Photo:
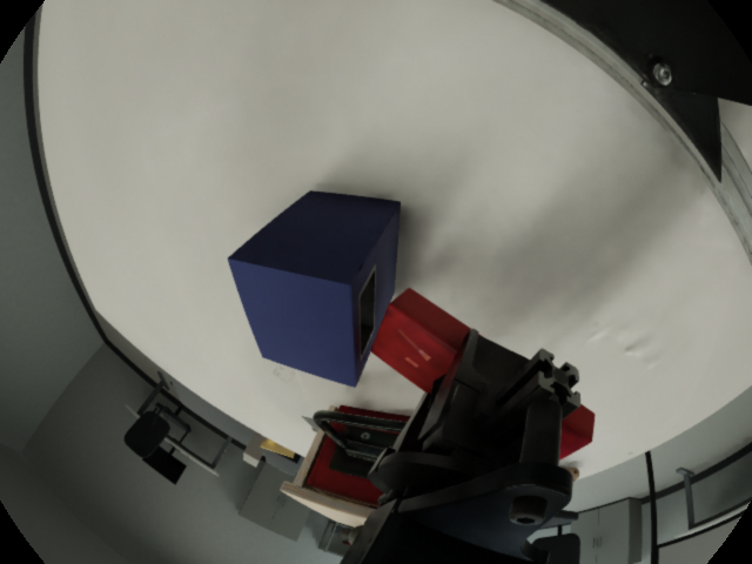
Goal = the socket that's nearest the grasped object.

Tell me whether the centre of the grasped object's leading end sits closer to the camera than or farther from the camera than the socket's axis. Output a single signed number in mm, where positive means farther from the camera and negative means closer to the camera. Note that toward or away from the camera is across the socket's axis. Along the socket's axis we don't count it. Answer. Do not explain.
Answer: 2.6
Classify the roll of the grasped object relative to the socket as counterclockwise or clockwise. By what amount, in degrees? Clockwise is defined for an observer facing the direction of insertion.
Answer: 5° clockwise
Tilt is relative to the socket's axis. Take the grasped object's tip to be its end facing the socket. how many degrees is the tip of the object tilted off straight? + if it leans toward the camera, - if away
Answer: -4°
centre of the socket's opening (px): x=367, y=315
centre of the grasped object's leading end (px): x=387, y=319
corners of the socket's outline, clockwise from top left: x=375, y=268, x=373, y=327, x=361, y=357, x=359, y=297
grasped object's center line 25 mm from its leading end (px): x=438, y=356
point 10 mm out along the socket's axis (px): x=392, y=320
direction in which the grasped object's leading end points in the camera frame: [-0.78, -0.55, 0.31]
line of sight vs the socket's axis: 77°
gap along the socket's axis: 7.7 mm
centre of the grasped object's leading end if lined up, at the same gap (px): x=386, y=319
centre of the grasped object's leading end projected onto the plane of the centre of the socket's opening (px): x=369, y=315
